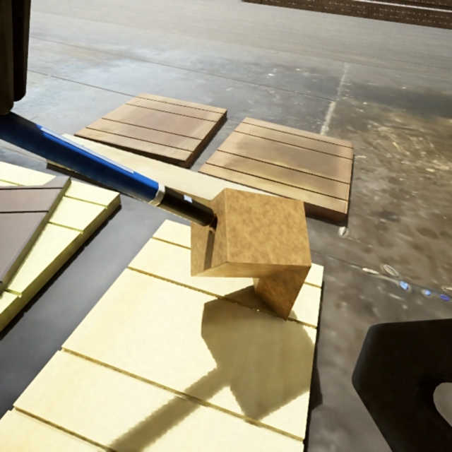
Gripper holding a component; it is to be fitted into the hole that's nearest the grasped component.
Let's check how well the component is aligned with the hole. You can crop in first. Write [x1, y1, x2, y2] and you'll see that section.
[120, 170, 230, 280]
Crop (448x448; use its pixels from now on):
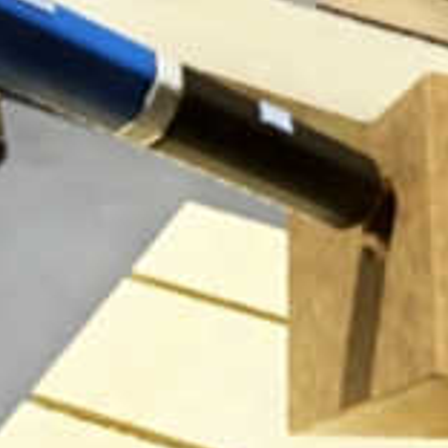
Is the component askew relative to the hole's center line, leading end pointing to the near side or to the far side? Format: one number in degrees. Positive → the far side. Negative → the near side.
+8
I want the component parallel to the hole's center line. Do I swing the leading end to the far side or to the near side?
Near side
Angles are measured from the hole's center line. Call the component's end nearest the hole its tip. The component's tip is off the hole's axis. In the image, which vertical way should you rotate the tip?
Up
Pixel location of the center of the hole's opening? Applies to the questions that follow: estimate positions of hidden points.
(378, 219)
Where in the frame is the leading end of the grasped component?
(369, 200)
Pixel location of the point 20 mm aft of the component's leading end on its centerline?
(192, 118)
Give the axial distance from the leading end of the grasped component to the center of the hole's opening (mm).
1.0 mm
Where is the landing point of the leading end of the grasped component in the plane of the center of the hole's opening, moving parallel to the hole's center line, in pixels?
(378, 201)
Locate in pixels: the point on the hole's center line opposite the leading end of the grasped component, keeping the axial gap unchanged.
(369, 218)
